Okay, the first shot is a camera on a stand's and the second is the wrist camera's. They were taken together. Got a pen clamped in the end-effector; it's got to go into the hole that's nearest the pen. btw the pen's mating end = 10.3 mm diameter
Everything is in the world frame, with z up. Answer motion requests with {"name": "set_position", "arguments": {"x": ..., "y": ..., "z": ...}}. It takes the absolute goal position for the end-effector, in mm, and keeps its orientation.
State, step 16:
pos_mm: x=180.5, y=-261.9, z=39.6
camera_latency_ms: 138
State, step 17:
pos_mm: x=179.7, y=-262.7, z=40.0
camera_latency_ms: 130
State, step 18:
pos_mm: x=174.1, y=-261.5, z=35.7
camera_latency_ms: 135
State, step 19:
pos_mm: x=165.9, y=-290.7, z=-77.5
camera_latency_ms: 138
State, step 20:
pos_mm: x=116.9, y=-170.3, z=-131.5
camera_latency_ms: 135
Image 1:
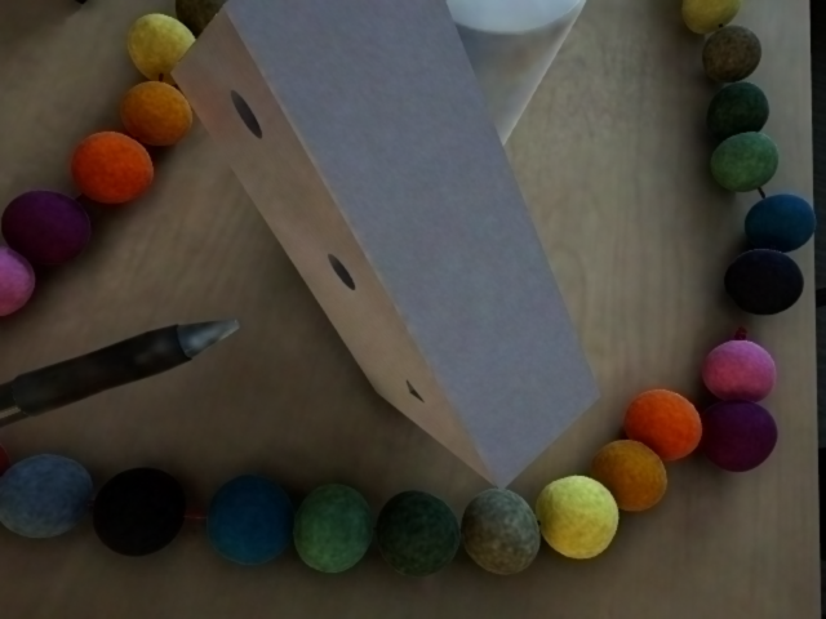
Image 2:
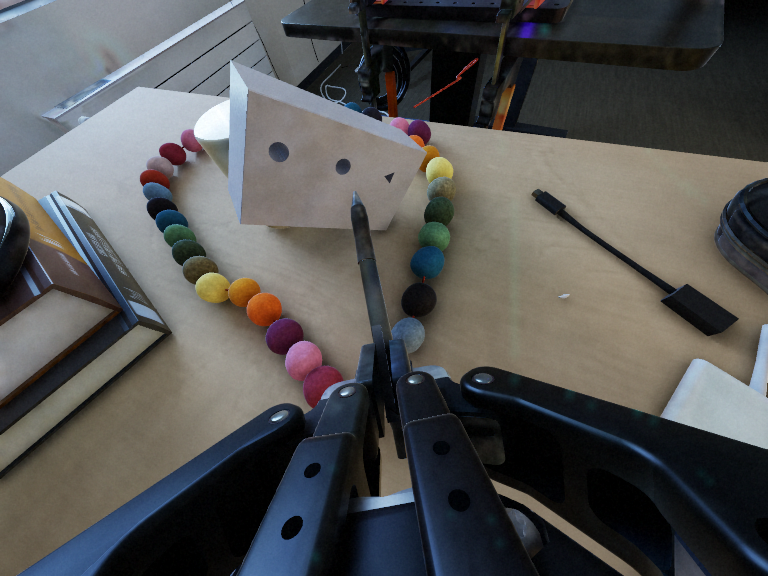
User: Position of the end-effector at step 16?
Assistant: x=180.5, y=-261.9, z=39.6
